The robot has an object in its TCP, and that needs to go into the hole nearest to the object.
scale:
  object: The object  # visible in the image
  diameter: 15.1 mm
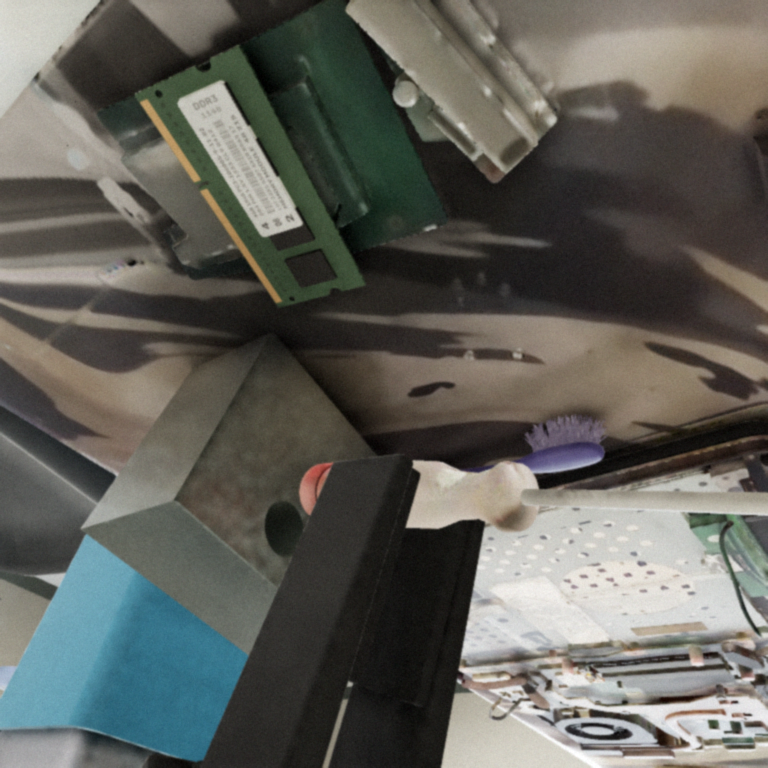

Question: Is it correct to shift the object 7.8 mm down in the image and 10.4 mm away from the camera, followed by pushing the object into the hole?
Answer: Not yet. Tilt the object's rear end 9° up in the image and 20° away from the camera, pivoting on its leading end. Then make that move, and slide it straight in.
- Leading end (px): (320, 491)
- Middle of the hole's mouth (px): (284, 528)
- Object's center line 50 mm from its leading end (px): (452, 495)
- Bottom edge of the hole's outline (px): (290, 557)
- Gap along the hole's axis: 24.5 mm
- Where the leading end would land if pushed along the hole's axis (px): (255, 508)
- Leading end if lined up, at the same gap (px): (348, 513)
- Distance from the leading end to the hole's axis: 13.0 mm
